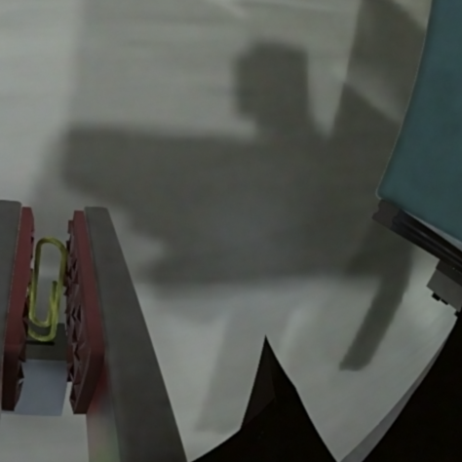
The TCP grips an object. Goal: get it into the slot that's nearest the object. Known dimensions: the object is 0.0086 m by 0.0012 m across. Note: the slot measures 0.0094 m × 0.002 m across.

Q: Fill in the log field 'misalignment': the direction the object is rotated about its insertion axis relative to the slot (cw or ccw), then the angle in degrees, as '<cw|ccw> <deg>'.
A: cw 26
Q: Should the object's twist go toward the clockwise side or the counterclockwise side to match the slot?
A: counterclockwise
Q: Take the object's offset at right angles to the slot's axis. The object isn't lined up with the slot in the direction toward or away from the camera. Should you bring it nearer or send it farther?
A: Farther
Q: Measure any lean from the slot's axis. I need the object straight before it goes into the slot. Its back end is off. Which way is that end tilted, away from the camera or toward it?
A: Toward the camera.
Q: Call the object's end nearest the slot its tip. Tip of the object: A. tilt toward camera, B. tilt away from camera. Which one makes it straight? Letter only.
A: A
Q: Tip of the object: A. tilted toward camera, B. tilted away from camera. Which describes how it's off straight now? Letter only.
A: B
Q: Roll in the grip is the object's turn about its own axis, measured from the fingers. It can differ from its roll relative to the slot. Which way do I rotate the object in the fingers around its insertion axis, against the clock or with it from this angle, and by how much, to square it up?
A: Against the clock, 24°
